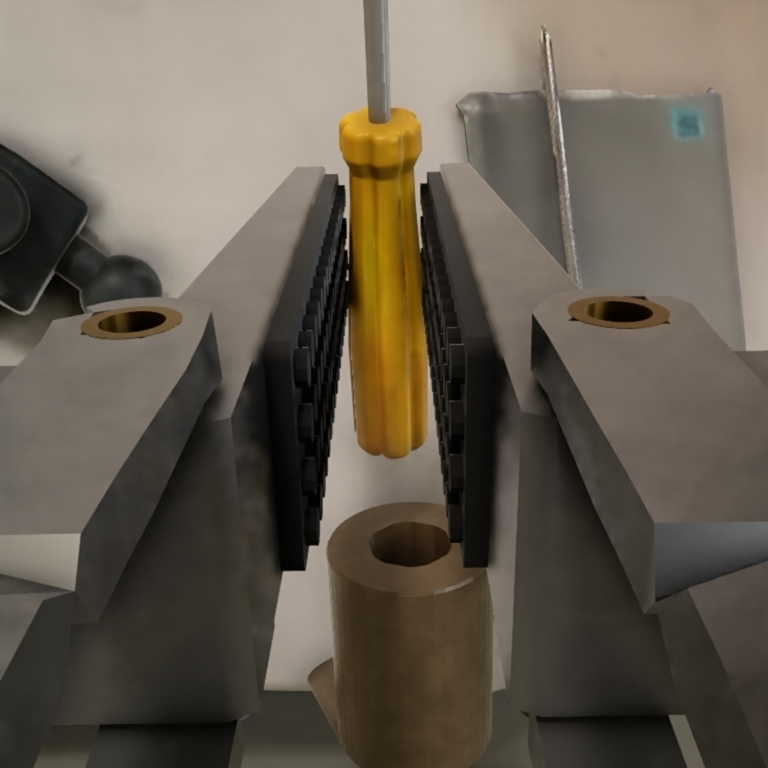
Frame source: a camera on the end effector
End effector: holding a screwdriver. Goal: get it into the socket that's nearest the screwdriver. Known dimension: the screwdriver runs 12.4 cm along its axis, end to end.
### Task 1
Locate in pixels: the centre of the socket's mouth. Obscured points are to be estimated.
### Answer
(410, 543)
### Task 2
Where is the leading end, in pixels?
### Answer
(391, 440)
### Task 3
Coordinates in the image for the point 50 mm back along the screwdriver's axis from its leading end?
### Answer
(380, 175)
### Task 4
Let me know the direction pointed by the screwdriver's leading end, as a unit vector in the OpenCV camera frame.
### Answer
[0.03, 0.77, 0.64]
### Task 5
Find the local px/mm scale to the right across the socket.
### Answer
5.5
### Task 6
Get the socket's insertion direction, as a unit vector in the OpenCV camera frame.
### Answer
[0.03, 0.92, 0.38]
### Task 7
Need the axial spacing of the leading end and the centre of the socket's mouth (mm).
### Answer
21 mm
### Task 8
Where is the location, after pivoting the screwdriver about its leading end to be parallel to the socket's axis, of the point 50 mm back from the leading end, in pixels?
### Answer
(381, 144)
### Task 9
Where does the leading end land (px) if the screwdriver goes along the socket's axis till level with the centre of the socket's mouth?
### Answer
(394, 544)
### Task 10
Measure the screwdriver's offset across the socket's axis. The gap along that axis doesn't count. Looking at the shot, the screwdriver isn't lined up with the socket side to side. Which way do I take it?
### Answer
Right
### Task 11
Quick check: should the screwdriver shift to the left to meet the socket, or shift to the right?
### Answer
It should shift to the right.
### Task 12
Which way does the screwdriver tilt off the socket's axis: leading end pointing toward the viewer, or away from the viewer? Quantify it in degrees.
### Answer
away, 17°
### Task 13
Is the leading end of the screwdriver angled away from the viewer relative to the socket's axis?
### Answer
yes
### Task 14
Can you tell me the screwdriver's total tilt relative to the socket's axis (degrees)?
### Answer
17°
